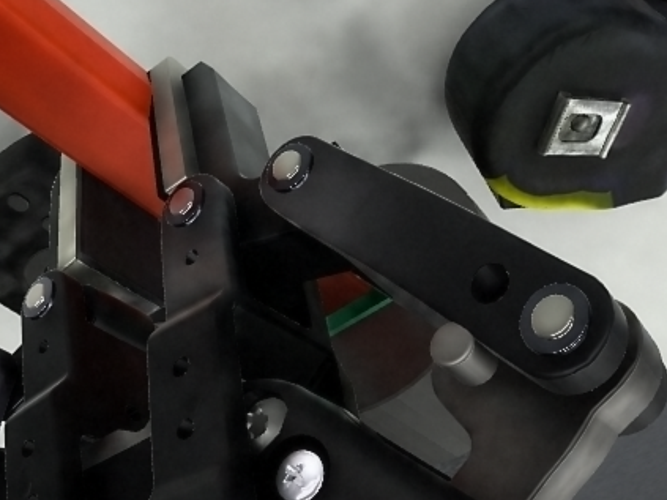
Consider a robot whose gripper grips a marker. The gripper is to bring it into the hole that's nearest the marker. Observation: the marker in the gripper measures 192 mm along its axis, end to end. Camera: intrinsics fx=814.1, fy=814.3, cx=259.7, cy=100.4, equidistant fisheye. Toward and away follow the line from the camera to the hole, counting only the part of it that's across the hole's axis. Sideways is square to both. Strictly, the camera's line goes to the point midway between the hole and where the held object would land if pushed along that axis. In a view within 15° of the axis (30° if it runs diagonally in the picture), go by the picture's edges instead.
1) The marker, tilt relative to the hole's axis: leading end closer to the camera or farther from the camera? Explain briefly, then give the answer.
If it were straight, the marker would be seen about 45° from end-on
It's seen about 41° from end-on
Its rear end leans 45 - 41 = 4° closer to the camera, so its leading end points farther from the camera
Final answer: Farther
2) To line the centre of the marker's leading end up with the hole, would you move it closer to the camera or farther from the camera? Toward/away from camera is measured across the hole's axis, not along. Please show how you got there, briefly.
Leading end at (336, 280), hole at (352, 281)
Gap along the axis ≈ 2.5 mm
Pushed straight in, it lands at (342, 284)
Its miss has a component of 5.9 px farther from the camera
Scale that way ≈ 2.78 px/mm
Offset = 5.9 / 2.78 = 2.1 mm
Final answer: Closer
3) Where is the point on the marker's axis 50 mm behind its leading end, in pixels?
(211, 190)
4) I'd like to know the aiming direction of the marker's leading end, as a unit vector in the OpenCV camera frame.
[0.60, 0.53, 0.60]
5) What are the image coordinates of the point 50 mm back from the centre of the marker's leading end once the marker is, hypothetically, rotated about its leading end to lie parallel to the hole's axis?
(211, 175)
